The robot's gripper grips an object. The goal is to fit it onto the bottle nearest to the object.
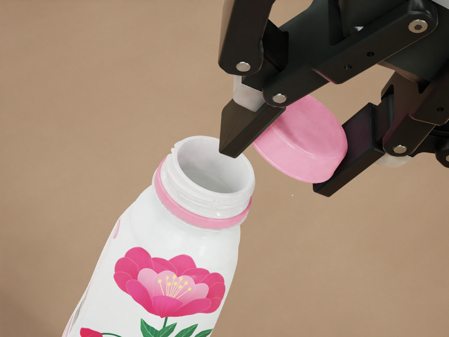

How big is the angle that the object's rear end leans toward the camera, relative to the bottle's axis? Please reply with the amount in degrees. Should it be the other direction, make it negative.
-4
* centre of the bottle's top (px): [214, 164]
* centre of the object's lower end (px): [289, 142]
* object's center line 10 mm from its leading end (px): [303, 124]
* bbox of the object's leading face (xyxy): [243, 103, 334, 183]
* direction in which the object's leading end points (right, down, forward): [-0.50, 0.65, 0.57]
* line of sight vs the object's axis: 59 degrees
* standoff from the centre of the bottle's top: 26 mm
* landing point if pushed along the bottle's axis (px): [264, 189]
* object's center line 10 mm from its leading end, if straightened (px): [299, 123]
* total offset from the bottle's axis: 22 mm
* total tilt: 11 degrees
